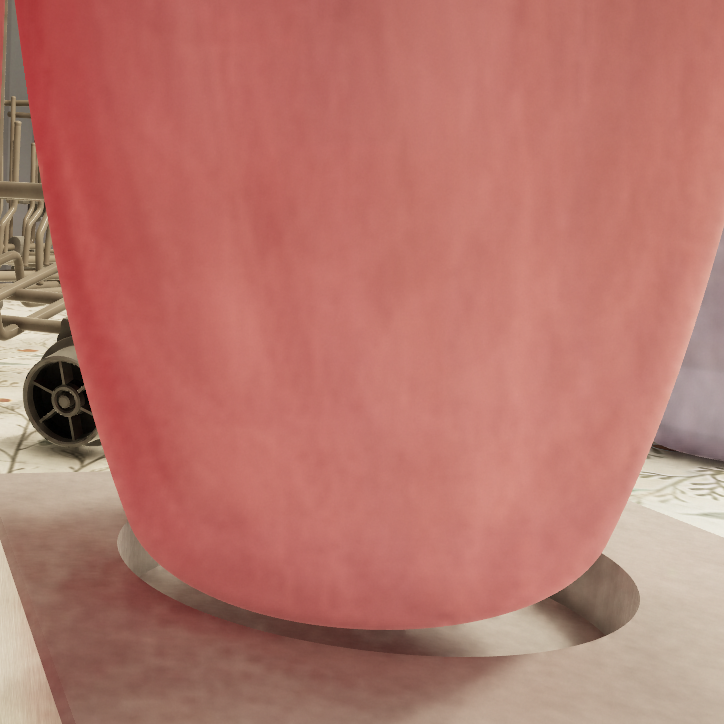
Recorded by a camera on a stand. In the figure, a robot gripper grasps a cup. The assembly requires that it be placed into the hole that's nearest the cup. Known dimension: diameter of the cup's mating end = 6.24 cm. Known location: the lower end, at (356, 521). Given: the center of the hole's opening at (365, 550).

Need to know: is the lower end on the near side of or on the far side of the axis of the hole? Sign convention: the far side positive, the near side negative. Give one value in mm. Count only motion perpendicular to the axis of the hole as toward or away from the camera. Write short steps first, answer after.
Lower end at (356, 521), hole at (365, 550)
Gap along the axis ≈ 4.6 mm
Pushed straight in, it lands at (353, 556)
Its miss has a component of 7.1 px to the near side
Scale that way ≈ 2.35 px/mm
Offset = 7.1 / 2.35 = 3.0 mm
Answer: -3.0
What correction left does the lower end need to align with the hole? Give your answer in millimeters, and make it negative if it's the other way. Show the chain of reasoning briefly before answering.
Lower end at (356, 521), hole at (365, 550)
Gap along the axis ≈ 4.6 mm
Pushed straight in, it lands at (353, 556)
Its miss has a component of 11.4 px left
Scale that way ≈ 7.8 px/mm
Offset = 11.4 / 7.8 = 1.5 mm
Answer: -1.5
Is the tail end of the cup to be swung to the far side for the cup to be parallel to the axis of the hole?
Yes
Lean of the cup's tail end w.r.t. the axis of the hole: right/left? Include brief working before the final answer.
Lower end at (356, 521)
50 mm back along its center line: (368, 113)
If it were straight, that would be at (394, 114)
The difference has a component of 25.4 px left
At about 8.97 px/mm, that's 25.4 / 8.97 = 2.8 mm
Its tail end leans asin(2.8 / 50) = 3° that way, so its lower end points right
Answer: Left
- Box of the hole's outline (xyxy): [117, 485, 639, 656]
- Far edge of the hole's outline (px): (370, 489)
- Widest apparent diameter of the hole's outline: 526 px
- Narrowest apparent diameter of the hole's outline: 160 px
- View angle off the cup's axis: 64°
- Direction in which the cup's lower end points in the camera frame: [0.05, 0.93, 0.37]
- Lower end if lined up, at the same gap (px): (368, 516)
